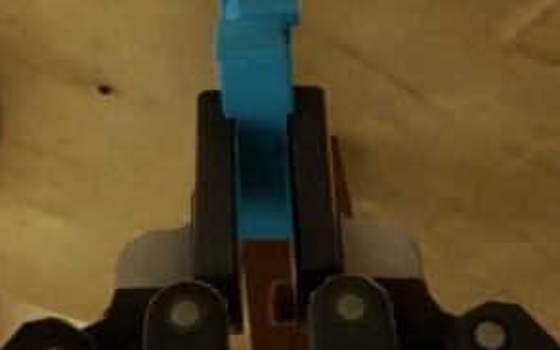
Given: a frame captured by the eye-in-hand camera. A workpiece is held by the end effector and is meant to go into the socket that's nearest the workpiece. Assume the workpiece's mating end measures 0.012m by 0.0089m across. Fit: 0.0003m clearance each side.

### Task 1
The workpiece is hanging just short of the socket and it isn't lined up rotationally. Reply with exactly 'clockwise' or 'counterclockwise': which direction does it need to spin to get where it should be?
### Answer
counterclockwise
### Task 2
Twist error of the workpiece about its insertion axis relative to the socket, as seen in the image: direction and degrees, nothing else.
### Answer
clockwise 6°
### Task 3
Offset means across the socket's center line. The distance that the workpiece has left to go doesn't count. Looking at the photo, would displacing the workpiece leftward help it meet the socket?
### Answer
No
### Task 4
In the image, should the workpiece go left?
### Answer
No
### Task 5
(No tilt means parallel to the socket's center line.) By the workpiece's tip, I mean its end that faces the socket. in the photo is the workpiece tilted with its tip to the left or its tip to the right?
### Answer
left
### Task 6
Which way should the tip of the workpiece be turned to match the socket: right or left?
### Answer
Right
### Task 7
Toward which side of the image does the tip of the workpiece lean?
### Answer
Left
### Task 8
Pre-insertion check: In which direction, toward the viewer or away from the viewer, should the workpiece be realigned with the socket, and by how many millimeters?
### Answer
Toward the viewer, 2.7 mm
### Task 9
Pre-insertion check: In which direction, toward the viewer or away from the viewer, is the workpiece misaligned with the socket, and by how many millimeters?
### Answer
Away from the viewer, 2.7 mm
